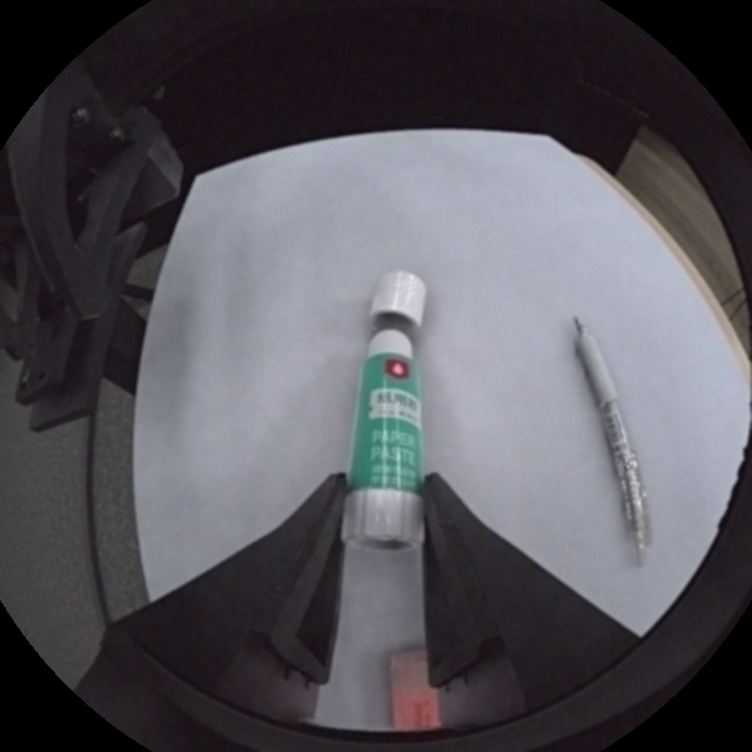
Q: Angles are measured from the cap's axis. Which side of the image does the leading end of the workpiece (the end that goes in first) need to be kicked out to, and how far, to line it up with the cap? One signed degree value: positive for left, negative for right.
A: -7°
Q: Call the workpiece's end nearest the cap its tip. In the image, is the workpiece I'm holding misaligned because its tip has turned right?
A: No
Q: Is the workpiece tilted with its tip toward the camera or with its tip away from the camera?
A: It's tilted 19° with its tip away from the camera.
